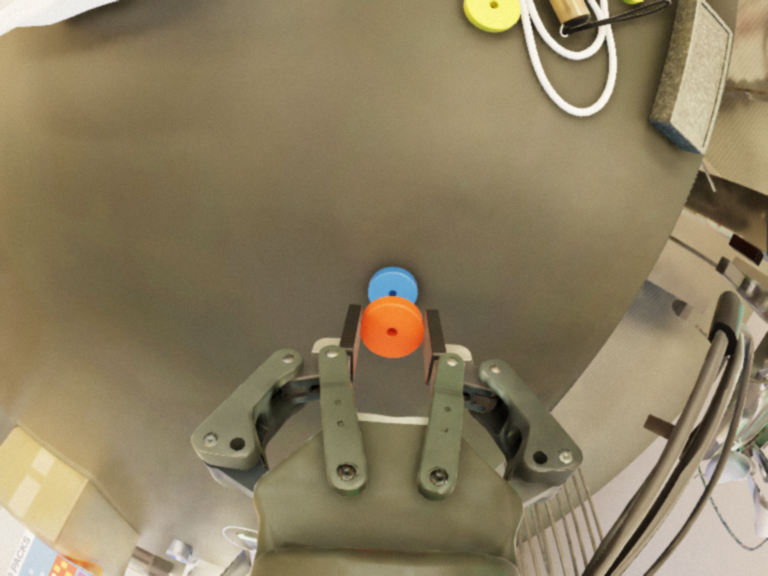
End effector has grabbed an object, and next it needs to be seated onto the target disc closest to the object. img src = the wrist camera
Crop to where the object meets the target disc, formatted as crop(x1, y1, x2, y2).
crop(350, 200, 540, 390)
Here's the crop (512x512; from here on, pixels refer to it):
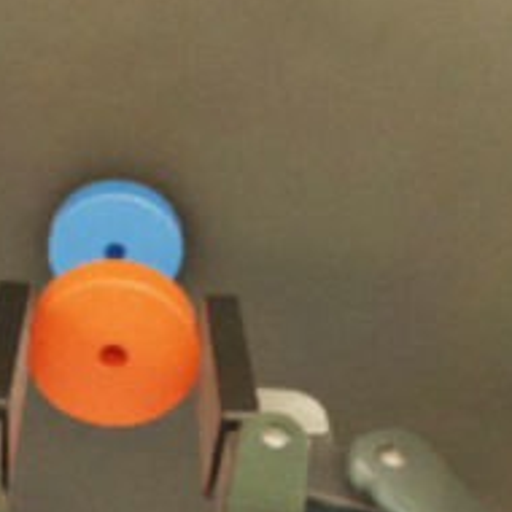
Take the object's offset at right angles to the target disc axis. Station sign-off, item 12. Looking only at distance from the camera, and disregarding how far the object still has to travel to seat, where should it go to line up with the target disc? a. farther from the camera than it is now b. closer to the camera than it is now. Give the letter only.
a
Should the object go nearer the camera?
No
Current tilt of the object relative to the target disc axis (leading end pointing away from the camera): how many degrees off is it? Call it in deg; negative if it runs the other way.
2
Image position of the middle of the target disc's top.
(115, 254)
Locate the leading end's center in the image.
(113, 331)
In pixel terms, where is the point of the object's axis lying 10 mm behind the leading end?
(113, 358)
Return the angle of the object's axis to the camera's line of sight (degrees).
32°
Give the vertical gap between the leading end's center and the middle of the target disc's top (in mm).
51 mm
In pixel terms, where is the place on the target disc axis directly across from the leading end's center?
(113, 369)
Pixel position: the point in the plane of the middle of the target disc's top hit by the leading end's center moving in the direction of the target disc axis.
(115, 220)
